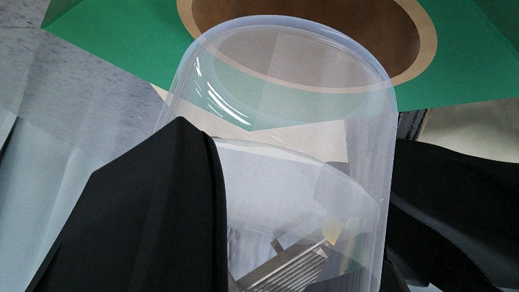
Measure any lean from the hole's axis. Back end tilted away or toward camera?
toward

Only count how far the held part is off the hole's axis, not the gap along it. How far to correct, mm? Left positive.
-1 mm

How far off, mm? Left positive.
1 mm

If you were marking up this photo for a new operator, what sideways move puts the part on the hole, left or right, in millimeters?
Right, 1 mm

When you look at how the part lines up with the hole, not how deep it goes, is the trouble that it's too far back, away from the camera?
Yes

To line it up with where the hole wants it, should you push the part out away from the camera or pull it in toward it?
Pull in

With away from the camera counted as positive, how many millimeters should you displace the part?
-4 mm
